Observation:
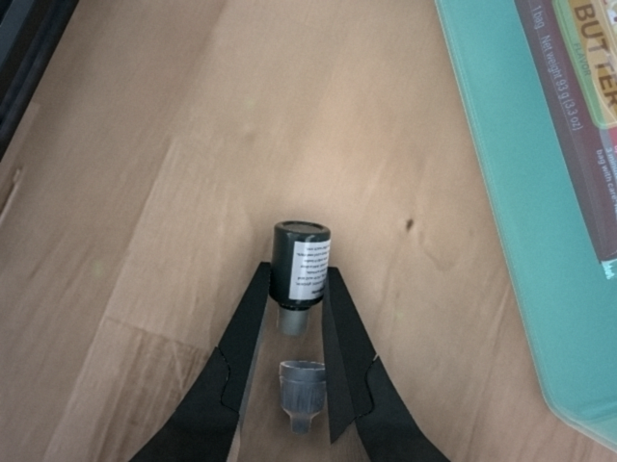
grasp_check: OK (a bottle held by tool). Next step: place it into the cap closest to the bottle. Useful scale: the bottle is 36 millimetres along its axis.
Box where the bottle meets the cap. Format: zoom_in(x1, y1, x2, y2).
zoom_in(190, 190, 390, 390)
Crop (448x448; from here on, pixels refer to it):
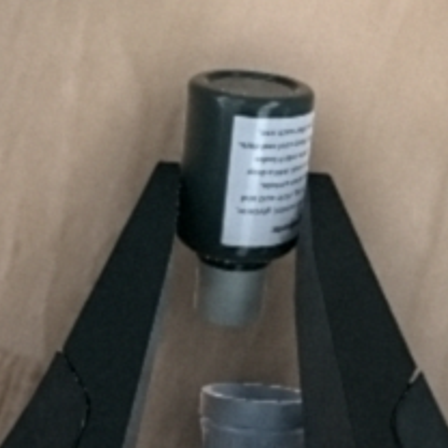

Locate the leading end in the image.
[228, 308]

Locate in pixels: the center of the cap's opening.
[257, 392]

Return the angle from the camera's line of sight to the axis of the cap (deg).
81.0°

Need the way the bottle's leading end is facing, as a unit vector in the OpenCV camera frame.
[-0.10, 0.96, 0.24]

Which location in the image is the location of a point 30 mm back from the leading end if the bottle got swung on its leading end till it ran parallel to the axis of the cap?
[244, 115]

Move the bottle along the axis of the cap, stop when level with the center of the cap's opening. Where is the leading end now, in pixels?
[222, 389]

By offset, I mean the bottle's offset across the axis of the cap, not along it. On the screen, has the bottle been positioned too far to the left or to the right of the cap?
It has been positioned too far to the left.

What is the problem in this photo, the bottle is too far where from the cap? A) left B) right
A

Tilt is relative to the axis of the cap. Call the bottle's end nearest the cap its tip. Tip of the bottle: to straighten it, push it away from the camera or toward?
Toward
